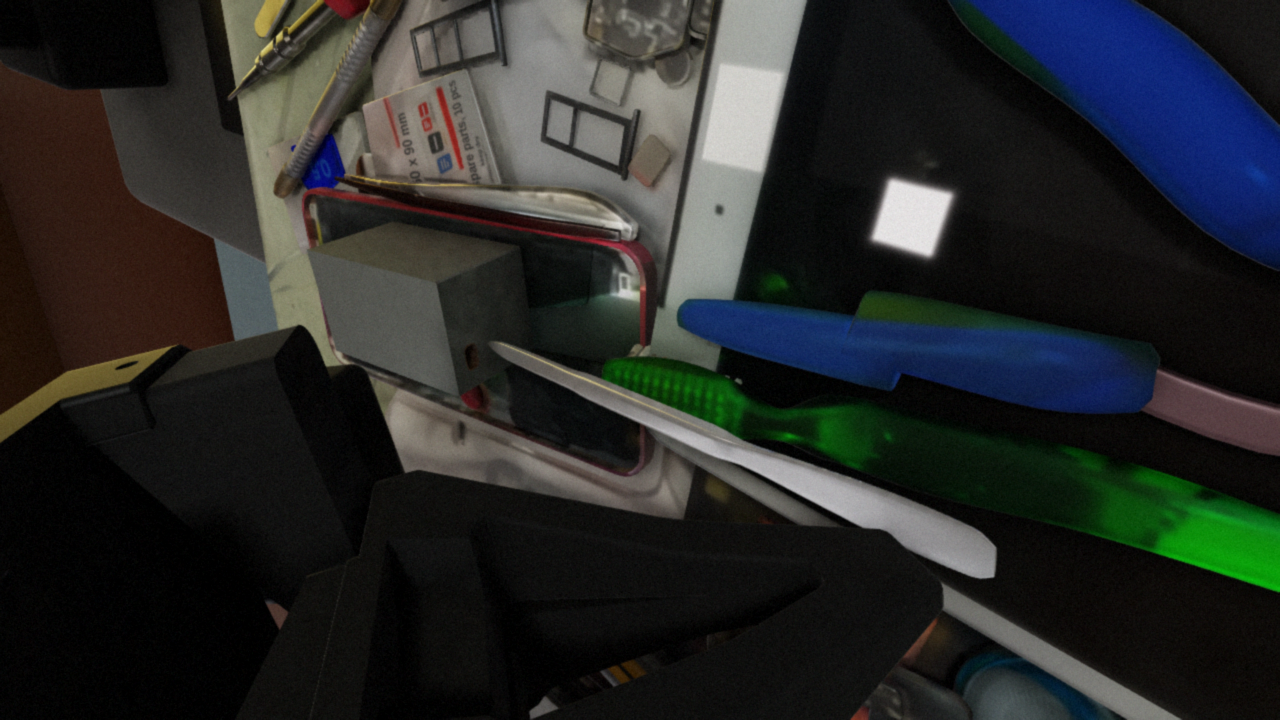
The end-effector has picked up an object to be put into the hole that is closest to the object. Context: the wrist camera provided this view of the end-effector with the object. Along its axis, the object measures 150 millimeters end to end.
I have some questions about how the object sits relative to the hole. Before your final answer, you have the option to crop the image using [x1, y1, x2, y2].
[440, 280, 580, 420]
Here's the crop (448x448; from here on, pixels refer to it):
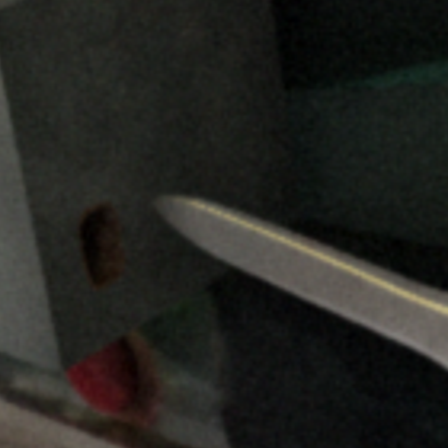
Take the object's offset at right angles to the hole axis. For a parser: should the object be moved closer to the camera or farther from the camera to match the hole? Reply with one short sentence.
It should be moved closer to the camera.
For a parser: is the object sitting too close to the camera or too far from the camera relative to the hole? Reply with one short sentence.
It is too far from the camera.
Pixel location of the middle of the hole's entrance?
(101, 245)
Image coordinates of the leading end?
(155, 203)
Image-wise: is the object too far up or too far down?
Too far up
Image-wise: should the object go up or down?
Down
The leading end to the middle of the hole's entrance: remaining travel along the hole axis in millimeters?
1.0 mm
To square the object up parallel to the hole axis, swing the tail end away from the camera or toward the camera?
Away
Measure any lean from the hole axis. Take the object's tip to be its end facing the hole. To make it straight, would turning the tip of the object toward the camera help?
Yes
